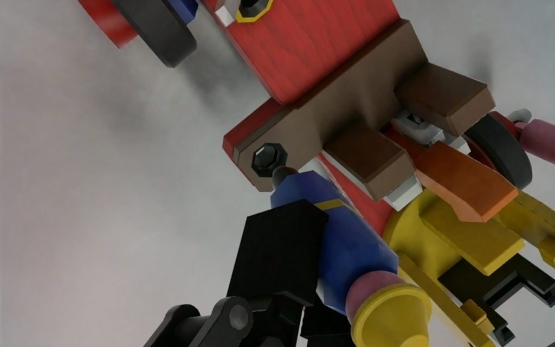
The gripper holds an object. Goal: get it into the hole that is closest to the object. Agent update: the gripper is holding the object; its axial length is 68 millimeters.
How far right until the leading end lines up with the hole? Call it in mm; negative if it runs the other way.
5

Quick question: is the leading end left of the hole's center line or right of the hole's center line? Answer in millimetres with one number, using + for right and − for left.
-5

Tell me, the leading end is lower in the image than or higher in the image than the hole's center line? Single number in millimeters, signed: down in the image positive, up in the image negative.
-7

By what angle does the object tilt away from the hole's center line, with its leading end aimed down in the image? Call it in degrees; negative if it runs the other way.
-1.5

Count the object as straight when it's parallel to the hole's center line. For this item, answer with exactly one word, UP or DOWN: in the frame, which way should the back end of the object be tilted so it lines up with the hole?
UP

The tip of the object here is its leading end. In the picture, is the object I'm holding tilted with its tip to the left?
No

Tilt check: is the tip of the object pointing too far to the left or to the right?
right
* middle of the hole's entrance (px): [269, 160]
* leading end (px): [280, 173]
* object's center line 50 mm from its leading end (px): [363, 283]
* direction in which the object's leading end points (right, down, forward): [-0.32, -0.43, 0.85]
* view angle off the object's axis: 32.4°
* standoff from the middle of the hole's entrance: 24 mm
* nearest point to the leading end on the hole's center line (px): [297, 192]
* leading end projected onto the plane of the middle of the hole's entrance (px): [253, 142]
